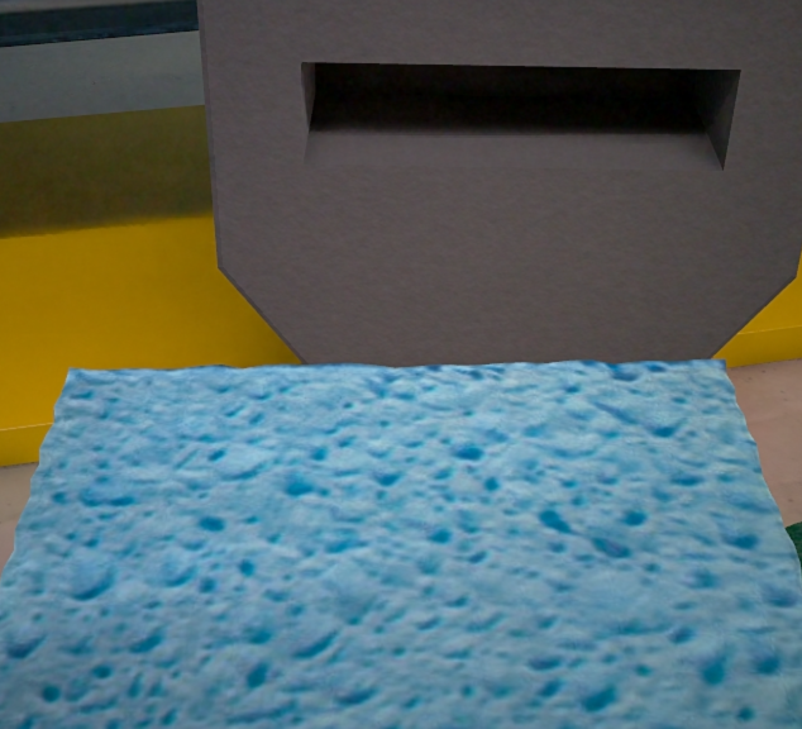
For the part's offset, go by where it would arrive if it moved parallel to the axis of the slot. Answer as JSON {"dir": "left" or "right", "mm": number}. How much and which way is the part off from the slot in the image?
{"dir": "left", "mm": 19.9}
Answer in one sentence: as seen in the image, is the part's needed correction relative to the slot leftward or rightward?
Its needed correction is rightward.
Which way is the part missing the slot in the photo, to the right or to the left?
It's missing it to the left.
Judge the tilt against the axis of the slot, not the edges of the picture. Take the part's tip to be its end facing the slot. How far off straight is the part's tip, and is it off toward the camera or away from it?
3°, toward the camera
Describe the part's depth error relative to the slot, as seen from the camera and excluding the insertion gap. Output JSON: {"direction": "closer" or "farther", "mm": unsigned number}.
{"direction": "closer", "mm": 11.3}
